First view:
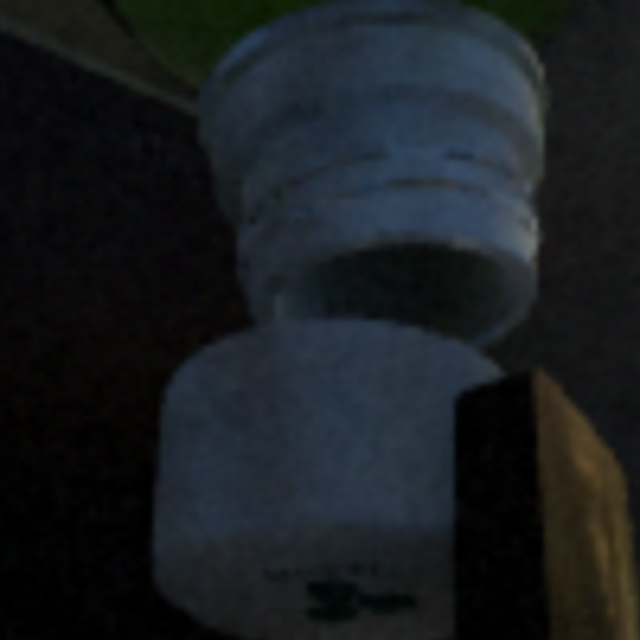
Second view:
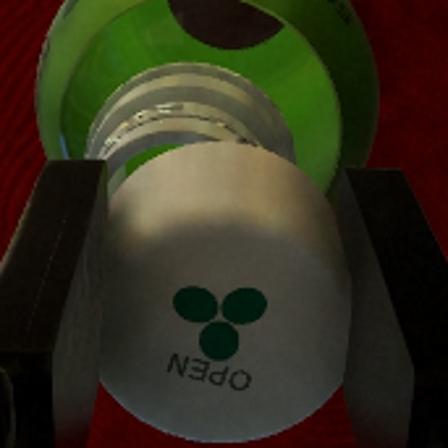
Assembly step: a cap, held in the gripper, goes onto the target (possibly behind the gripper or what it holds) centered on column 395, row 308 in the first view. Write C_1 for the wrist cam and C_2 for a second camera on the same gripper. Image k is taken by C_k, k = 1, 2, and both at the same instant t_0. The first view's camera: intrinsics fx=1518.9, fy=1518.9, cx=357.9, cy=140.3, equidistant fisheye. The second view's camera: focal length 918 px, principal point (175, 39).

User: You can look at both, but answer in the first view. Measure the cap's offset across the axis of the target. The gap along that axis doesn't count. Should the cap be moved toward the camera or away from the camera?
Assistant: toward the camera
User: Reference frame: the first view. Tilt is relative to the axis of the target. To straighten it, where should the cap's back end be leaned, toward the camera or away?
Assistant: It should be leaned away from the camera.
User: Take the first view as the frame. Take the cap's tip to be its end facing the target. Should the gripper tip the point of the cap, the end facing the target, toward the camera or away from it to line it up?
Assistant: Toward the camera
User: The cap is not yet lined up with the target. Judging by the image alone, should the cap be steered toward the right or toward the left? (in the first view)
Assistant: Toward the right
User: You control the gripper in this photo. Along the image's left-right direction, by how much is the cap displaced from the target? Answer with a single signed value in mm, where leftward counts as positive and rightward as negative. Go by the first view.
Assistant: +5.4 mm
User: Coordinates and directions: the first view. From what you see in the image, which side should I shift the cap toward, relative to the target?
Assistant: The right
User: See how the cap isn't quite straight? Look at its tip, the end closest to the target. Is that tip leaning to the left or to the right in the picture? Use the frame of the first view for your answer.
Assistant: Right
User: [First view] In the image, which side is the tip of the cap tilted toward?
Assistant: Right
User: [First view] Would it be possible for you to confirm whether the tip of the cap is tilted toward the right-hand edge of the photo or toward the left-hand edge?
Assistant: It is tilted toward the right-hand edge.
